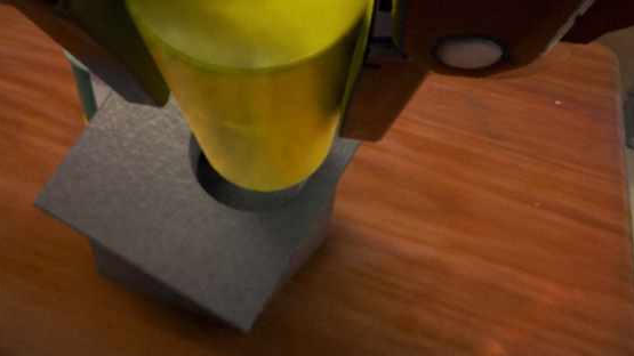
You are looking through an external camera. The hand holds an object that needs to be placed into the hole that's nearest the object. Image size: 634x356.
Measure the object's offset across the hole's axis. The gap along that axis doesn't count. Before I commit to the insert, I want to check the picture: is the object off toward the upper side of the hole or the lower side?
It's off toward the upper side in the picture.
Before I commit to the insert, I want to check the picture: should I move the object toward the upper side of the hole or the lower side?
Move it toward the lower side in the picture.
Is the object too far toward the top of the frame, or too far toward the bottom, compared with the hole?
Too far toward the top
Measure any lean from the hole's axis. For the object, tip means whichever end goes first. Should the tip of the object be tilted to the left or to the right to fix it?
The tip should be tilted to the left.
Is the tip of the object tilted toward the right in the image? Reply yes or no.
yes
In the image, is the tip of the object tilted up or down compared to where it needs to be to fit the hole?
down
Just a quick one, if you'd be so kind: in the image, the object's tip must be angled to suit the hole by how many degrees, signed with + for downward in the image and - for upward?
-3°
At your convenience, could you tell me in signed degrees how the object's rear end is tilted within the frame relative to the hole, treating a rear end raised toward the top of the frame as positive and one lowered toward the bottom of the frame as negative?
+3°
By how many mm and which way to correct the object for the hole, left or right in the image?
2.5 mm left
